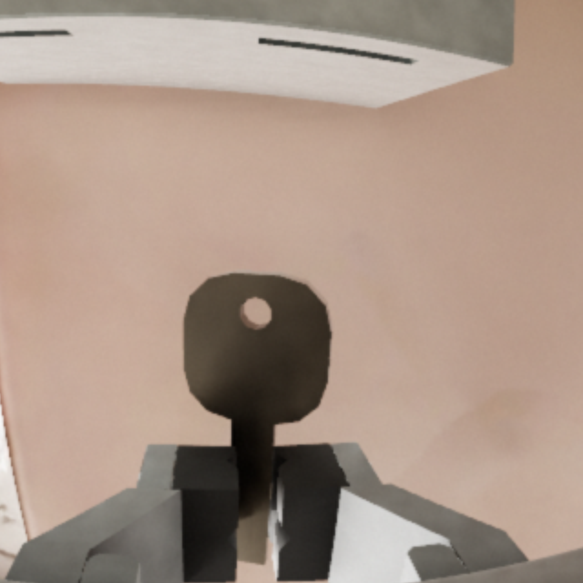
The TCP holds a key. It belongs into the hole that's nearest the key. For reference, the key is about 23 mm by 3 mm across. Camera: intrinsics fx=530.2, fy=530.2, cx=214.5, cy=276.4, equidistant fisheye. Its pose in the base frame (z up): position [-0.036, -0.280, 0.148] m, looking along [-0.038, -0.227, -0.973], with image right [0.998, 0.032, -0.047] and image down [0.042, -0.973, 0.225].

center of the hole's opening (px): (338, 50)
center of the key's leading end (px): (258, 272)
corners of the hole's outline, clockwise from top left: (259, 37), (419, 60), (410, 64), (258, 43)
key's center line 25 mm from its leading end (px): (253, 424)
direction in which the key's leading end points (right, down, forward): [0.01, -0.98, -0.18]
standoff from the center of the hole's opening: 34.8 mm
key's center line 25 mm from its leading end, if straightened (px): (241, 420)
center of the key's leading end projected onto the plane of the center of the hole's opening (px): (280, 40)
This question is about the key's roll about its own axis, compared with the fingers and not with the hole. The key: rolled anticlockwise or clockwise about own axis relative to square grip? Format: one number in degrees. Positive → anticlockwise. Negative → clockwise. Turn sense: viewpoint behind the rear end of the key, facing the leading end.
+17
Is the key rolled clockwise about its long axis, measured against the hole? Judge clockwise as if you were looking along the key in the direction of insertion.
no
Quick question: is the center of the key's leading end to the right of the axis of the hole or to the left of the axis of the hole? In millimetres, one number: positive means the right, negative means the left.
-8.8
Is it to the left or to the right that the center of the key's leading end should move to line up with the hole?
right
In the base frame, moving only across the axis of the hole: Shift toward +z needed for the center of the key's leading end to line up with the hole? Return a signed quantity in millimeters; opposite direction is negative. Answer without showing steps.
-1.7
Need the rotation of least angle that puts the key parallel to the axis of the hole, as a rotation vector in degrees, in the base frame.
[3, 0, -5]
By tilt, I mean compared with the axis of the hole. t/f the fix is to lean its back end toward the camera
false
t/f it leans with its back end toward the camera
true
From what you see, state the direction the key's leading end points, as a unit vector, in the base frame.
[-0.03, 1.00, -0.05]
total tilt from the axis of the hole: 5 degrees
